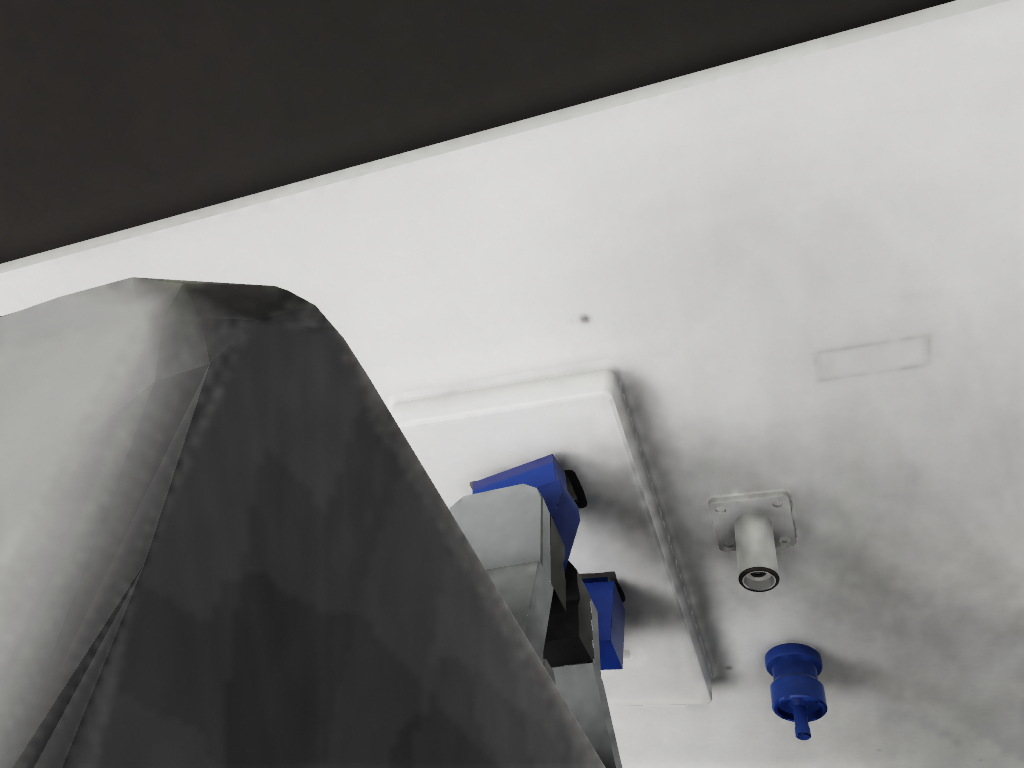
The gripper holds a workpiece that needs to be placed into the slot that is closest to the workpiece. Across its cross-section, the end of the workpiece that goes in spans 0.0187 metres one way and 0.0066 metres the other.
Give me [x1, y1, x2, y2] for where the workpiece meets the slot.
[420, 350, 650, 580]
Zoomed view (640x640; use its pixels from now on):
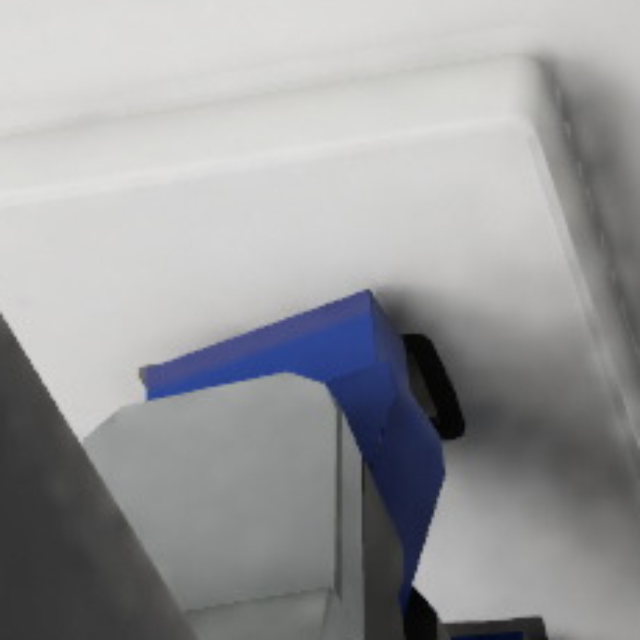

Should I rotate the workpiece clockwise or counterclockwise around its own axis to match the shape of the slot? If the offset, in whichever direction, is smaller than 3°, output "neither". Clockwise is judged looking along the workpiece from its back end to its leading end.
clockwise

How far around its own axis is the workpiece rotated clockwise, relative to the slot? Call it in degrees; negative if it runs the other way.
-7

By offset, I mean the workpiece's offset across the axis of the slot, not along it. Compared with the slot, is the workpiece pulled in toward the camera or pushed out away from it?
Pulled in

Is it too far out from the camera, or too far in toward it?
Too far in toward the camera, 8.0 mm.

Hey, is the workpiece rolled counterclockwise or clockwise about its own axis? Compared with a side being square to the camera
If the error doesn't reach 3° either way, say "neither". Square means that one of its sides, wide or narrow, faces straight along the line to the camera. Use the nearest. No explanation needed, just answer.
counterclockwise

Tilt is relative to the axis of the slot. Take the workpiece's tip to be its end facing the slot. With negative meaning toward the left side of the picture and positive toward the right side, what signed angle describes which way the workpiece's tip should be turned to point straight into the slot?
+11°

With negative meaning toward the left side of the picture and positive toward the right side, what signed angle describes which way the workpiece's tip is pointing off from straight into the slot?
-11°

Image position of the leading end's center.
(274, 355)

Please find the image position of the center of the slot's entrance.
(304, 402)

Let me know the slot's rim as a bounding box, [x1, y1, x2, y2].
[166, 350, 442, 450]

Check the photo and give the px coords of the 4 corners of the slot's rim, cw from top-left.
(166, 380), (412, 350), (442, 424), (202, 450)

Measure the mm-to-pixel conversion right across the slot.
12.6

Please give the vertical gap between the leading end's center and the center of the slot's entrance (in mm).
3.0 mm

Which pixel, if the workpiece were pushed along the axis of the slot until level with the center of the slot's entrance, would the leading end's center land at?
(280, 326)

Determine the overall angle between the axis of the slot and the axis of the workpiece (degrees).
11°
